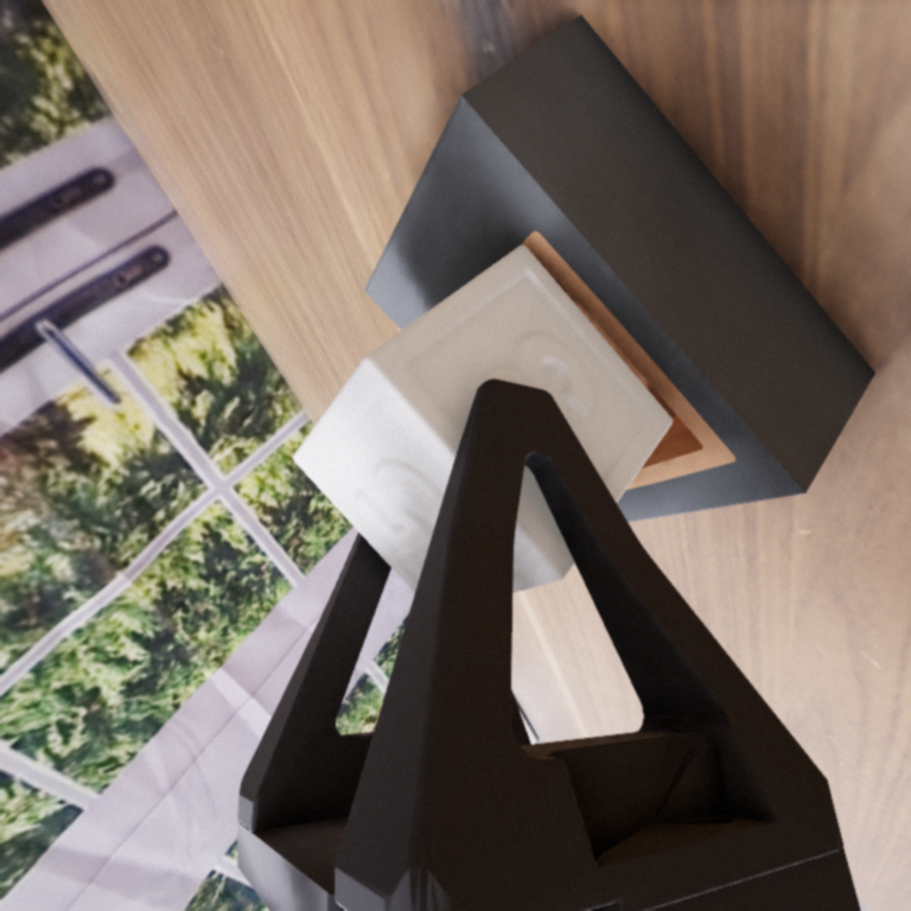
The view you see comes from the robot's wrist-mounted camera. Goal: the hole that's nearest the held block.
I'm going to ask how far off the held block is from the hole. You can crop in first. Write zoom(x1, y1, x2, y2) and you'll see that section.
zoom(240, 40, 790, 590)
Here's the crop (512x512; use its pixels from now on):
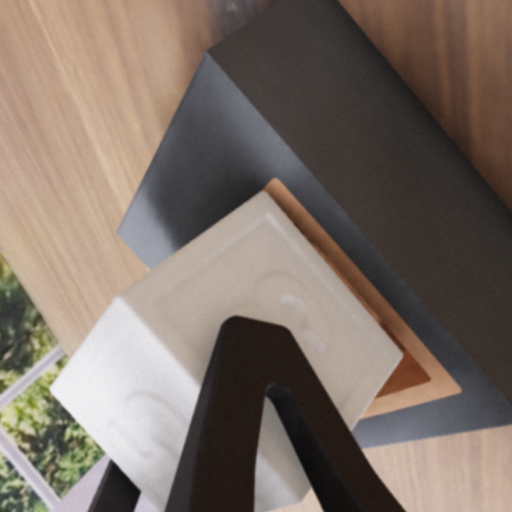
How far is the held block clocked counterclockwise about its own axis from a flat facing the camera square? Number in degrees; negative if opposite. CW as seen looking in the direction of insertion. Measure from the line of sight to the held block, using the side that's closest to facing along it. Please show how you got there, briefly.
Across its leading end, its midline runs from (212, 246) to (335, 389)
Square to the camera, that would run from (208, 251) to (341, 386)
So it's rolled about 5° clockwise
Answer: -5
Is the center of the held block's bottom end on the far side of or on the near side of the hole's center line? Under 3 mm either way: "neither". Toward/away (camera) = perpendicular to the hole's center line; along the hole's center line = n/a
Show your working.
Leading end at (274, 318), hole at (296, 330)
Gap along the axis ≈ 7.3 mm
Pushed straight in, it lands at (290, 302)
Its miss has a component of 15.7 px to the near side
Scale that way ≈ 2.11 px/mm
Offset = 15.7 / 2.11 = 7.4 mm
Answer: near side
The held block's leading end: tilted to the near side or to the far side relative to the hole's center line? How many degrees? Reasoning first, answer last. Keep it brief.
If it were straight, the held block would be seen about 56° from end-on
It's seen about 45° from end-on
Its back end leans 56 - 45 = 11° to the near side, so its leading end points to the far side
Answer: far side, 11 deg
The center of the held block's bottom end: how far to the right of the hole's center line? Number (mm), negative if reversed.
-6.6
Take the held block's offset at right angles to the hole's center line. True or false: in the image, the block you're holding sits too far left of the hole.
True
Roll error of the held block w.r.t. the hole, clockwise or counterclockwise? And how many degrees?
counterclockwise, 1 deg
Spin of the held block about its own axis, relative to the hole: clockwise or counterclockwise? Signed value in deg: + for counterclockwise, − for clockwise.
1
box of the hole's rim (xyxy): [193, 203, 435, 417]
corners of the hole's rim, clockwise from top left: (279, 203), (435, 381), (309, 417), (193, 291)
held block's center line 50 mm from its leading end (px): (157, 434)
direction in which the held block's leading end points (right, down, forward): [0.59, -0.58, 0.57]
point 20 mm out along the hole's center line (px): (255, 375)
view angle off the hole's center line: 55 deg
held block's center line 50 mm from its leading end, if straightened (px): (150, 450)
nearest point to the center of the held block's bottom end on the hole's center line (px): (282, 346)
